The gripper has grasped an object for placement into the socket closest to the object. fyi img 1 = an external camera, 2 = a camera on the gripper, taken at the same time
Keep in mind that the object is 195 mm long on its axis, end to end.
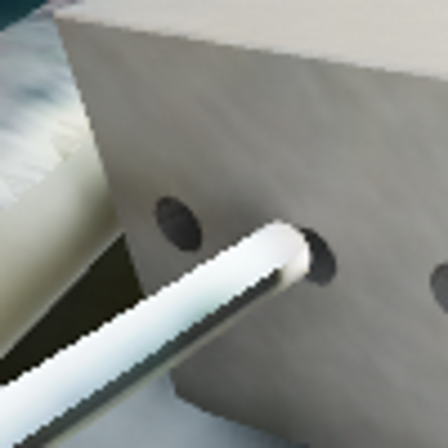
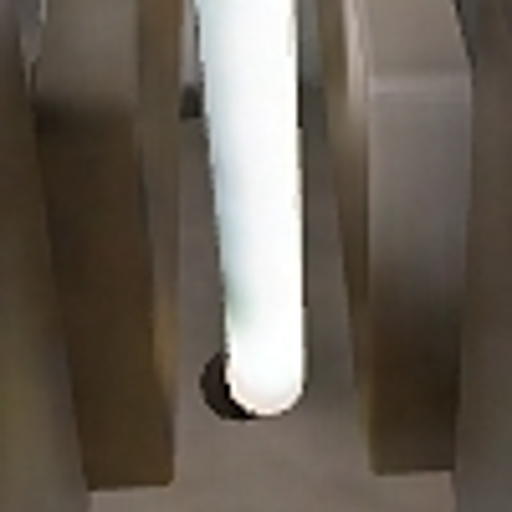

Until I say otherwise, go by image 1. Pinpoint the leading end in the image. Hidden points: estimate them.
(289, 248)
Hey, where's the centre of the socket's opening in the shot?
(310, 256)
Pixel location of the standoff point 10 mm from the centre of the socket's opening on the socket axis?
(263, 289)
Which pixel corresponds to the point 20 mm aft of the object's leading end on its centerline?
(190, 313)
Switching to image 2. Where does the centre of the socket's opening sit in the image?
(240, 382)
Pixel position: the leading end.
(266, 381)
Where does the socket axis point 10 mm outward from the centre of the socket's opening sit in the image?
(238, 331)
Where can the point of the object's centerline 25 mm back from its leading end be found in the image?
(258, 250)
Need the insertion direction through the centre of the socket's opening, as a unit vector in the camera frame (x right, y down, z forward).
[0.01, 0.75, 0.66]
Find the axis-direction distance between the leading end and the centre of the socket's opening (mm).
1.0
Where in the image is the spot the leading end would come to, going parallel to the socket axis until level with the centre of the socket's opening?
(266, 386)
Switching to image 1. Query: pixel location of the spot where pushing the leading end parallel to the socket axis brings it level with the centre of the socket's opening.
(294, 245)
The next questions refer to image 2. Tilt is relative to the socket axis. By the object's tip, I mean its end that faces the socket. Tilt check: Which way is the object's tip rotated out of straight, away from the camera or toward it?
The tip is rotated 2° away from the camera.
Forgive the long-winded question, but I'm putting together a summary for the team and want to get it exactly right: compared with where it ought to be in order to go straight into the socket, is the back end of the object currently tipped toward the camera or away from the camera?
Toward
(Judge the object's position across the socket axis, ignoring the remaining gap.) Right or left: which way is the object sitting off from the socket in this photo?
right
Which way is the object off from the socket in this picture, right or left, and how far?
Right, 2.7 mm
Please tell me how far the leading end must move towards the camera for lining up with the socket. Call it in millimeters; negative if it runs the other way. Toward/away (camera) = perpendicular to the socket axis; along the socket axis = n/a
-0.5
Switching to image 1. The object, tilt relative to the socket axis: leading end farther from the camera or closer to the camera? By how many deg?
2° farther
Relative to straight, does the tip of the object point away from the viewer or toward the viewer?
away
